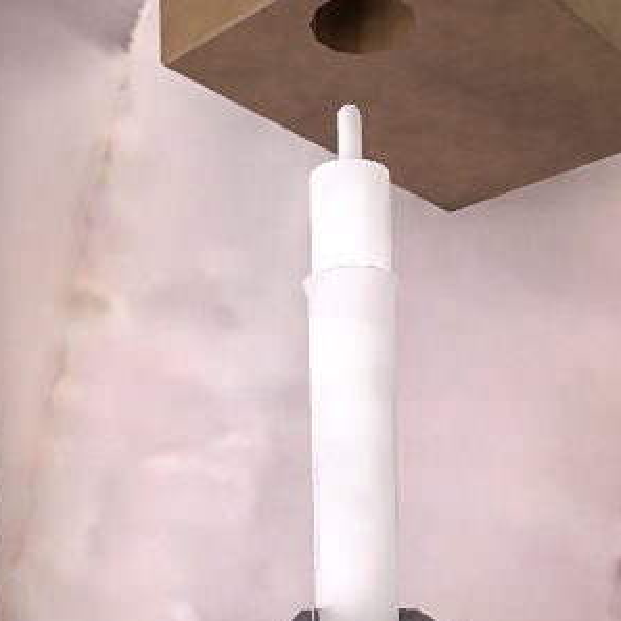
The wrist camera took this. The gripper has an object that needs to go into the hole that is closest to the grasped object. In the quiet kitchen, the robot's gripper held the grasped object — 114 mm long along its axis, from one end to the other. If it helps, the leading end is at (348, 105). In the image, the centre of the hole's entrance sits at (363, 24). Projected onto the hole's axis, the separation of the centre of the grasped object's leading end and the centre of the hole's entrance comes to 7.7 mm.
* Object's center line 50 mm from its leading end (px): (356, 523)
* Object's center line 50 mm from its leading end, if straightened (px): (353, 522)
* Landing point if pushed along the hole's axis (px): (347, 41)

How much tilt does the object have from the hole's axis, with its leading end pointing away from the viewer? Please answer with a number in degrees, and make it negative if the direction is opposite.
-2

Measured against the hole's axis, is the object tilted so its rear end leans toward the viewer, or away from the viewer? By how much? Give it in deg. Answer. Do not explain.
Away, 2°

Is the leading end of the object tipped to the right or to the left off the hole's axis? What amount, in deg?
0°

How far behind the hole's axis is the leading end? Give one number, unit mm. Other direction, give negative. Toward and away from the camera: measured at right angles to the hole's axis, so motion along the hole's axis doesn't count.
3

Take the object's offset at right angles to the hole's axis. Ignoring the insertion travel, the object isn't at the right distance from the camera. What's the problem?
It's too far from the camera.
